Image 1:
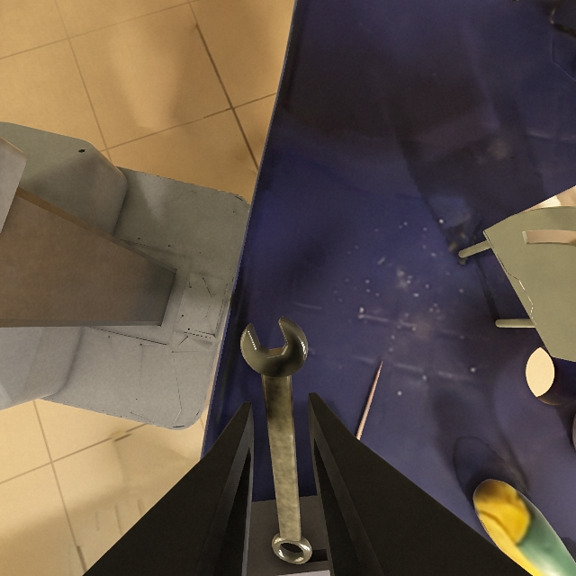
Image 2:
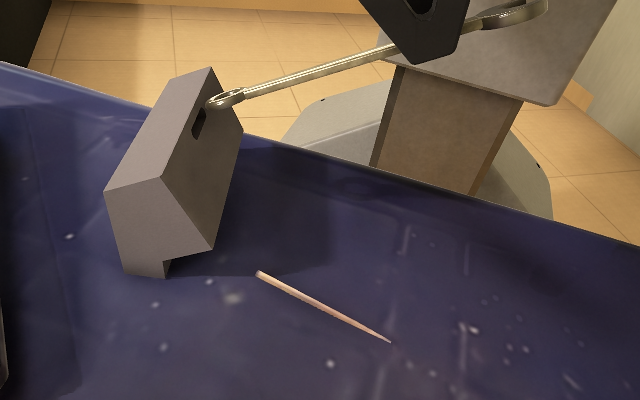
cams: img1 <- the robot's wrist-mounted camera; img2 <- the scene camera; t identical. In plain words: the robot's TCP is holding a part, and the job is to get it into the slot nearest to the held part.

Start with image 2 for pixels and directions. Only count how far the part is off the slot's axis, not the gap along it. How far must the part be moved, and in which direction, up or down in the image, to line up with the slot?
6 mm down

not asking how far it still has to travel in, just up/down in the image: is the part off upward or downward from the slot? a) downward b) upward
b

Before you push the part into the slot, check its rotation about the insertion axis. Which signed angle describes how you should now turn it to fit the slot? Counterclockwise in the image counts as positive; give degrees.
+14°

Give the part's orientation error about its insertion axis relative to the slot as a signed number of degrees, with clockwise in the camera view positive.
14°

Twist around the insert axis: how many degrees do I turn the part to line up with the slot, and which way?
14°, counterclockwise

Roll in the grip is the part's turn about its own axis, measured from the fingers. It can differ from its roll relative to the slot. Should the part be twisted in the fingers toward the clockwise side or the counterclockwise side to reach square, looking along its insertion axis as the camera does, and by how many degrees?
the counterclockwise side, 15 degrees

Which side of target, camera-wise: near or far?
Far.
